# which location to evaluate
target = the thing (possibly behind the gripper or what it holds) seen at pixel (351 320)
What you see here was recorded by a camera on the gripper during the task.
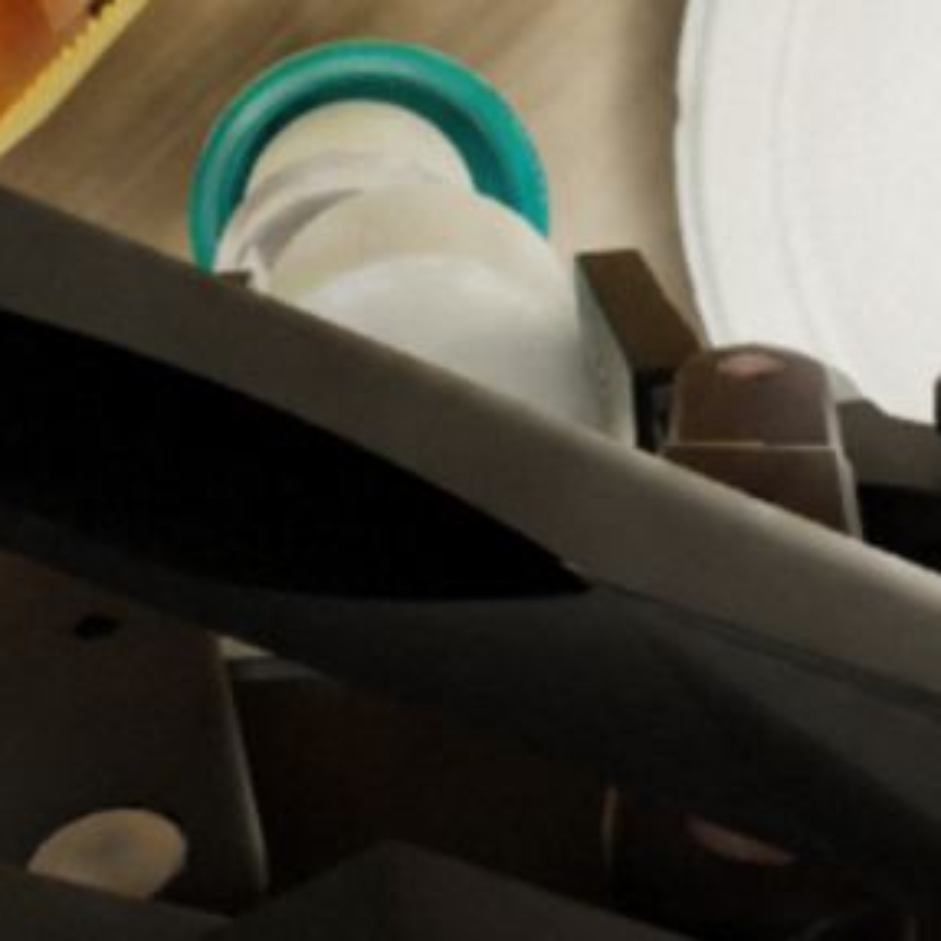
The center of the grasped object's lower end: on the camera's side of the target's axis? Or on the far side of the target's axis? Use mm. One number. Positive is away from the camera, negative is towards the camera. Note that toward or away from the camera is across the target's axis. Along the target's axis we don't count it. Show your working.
Leading end at (417, 329), target at (351, 320)
Gap along the axis ≈ 9.4 mm
Pushed straight on, it lands at (417, 301)
Its miss has a component of 22.5 px towards the camera
Scale that way ≈ 8.73 px/mm
Offset = 22.5 / 8.73 = 2.6 mm
Answer: -2.6

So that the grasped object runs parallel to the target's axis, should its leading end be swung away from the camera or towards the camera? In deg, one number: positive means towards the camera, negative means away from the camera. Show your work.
Leading end at (417, 329)
10 mm back along its center line: (419, 376)
If it were straight, that would be at (418, 364)
The difference has a component of 12.5 px away from the camera
At about 9.8 px/mm, that's 12.5 / 9.8 = 1.3 mm
Its back end leans asin(1.3 / 10) = 7° that way, so its leading end points towards the camera
Answer: -7
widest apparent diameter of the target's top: 271 px
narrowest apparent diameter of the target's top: 258 px
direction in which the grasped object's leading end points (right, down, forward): [-0.04, -0.32, 0.95]
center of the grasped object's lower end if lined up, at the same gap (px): (348, 350)
